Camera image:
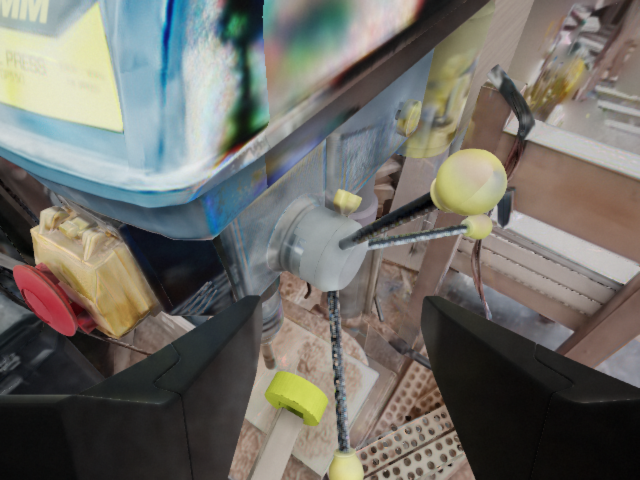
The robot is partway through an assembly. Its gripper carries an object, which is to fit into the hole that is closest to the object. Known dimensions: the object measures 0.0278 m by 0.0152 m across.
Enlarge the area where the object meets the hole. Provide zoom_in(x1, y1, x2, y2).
zoom_in(220, 370, 330, 480)
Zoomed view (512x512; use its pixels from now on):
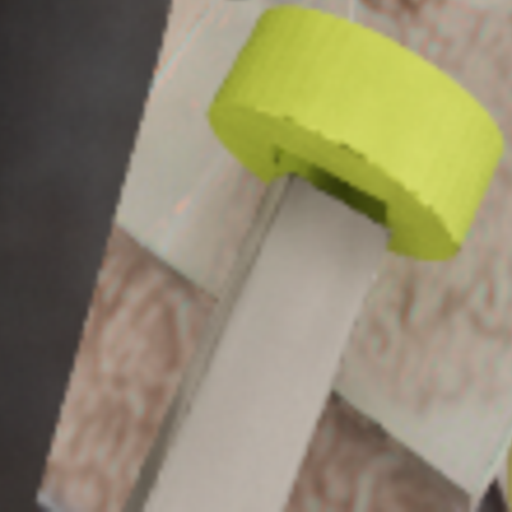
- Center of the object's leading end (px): [331, 205]
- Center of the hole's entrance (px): [329, 184]
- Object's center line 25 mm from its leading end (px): [285, 314]
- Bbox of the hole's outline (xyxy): [271, 141, 388, 226]
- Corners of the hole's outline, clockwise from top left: [271, 141], [388, 203], [387, 226], [273, 165]
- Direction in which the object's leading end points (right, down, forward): [0.36, -0.68, 0.63]
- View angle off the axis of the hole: 76 degrees
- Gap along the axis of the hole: 4 mm
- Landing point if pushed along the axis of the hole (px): [339, 190]

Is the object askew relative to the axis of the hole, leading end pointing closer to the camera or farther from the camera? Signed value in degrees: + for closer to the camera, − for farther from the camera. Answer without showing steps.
-2

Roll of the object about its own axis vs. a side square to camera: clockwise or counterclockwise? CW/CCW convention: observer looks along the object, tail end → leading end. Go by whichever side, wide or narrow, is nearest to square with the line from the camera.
Clockwise

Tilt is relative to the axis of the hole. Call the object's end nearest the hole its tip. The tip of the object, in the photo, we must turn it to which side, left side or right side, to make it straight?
right

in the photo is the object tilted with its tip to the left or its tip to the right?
left

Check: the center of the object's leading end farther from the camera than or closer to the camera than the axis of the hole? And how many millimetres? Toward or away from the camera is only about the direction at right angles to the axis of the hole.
Hard to tell from this view: probably between 4 mm closer and 13 mm farther. A closer look or another angle would help.

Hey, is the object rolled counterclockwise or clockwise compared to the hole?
Clockwise

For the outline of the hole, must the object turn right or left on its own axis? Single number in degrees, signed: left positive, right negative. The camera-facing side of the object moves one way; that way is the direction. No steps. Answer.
24
